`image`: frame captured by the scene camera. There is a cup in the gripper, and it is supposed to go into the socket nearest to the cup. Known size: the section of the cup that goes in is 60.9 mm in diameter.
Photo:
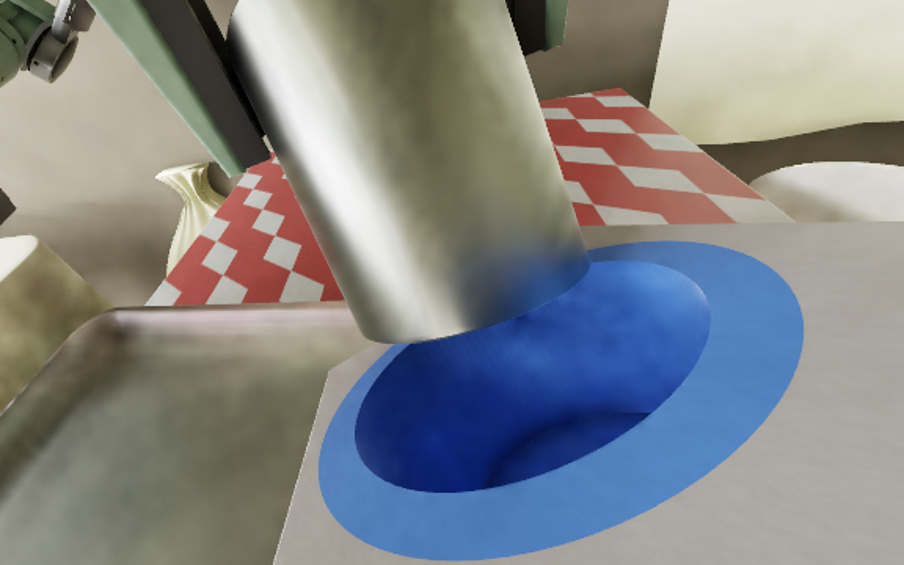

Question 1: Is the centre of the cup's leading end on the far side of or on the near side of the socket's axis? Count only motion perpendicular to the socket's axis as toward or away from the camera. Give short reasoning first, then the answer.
Leading end at (464, 292), socket at (497, 346)
Gap along the axis ≈ 6.4 mm
Pushed straight in, it lands at (479, 315)
Its miss has a component of 35.6 px to the far side
Scale that way ≈ 1.86 px/mm
Offset = 35.6 / 1.86 = 19.1 mm
=> far side
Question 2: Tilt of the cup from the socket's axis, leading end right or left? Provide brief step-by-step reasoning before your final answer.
Leading end at (464, 292)
50 mm back along its center line: (388, 105)
If it were straight, that would be at (358, 121)
The difference has a component of 34.0 px right
At about 3.94 px/mm, that's 34.0 / 3.94 = 8.6 mm
Its back end leans asin(8.6 / 50) = 10° that way, so its leading end points left
=> left
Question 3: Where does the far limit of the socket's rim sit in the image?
(470, 302)
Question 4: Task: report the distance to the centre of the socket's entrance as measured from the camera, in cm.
7.9 cm
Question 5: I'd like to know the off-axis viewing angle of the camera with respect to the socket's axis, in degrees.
67°
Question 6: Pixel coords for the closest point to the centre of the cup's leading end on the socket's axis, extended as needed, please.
(478, 316)
